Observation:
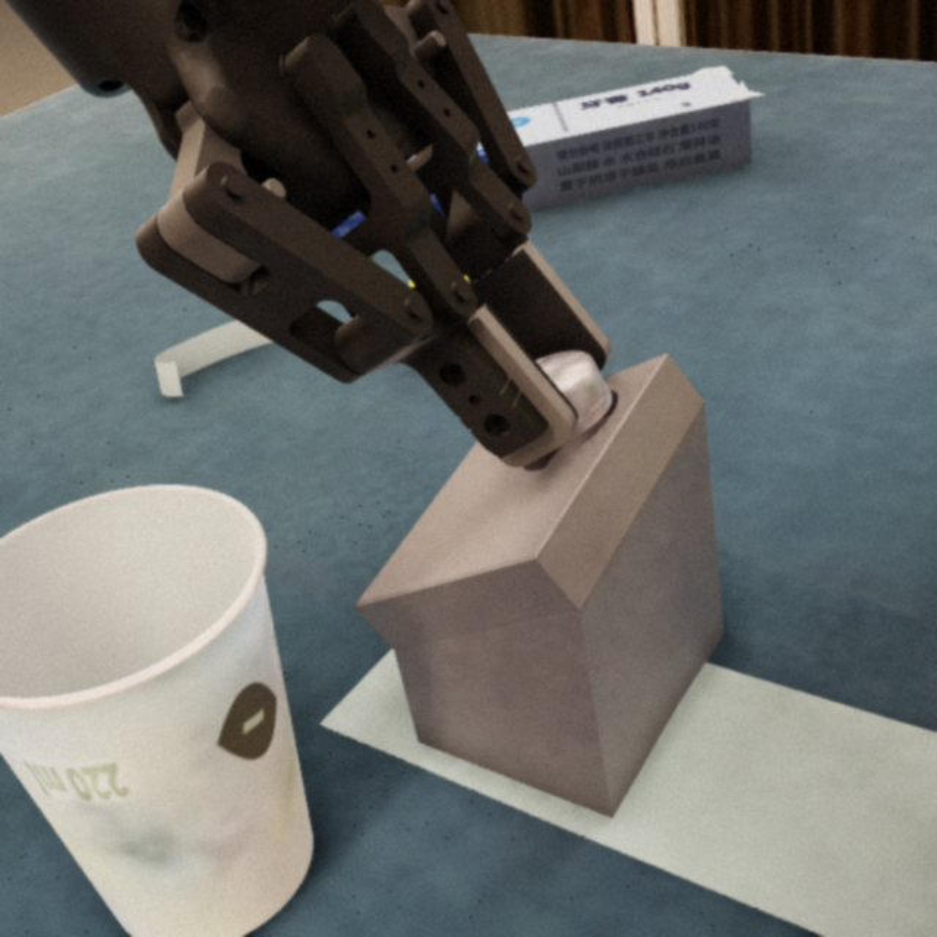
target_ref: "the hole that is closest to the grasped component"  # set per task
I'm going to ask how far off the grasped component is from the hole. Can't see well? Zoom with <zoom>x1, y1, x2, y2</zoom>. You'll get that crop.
<zoom>490, 300, 690, 500</zoom>
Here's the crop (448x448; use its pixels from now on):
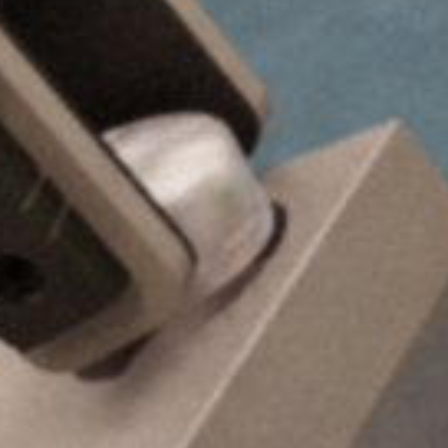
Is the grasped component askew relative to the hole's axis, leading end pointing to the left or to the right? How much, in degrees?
12° left
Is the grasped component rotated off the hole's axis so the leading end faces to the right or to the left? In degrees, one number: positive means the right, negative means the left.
-12
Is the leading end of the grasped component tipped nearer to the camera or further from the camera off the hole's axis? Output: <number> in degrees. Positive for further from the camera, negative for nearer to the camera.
+7
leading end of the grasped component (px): (159, 263)
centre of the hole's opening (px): (177, 290)
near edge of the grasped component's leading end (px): (190, 306)
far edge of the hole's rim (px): (151, 258)
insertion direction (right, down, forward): [0.62, 0.73, 0.29]
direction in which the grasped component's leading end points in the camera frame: [0.42, 0.81, 0.42]
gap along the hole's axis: 4.0 mm
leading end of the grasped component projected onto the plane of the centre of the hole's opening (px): (181, 289)
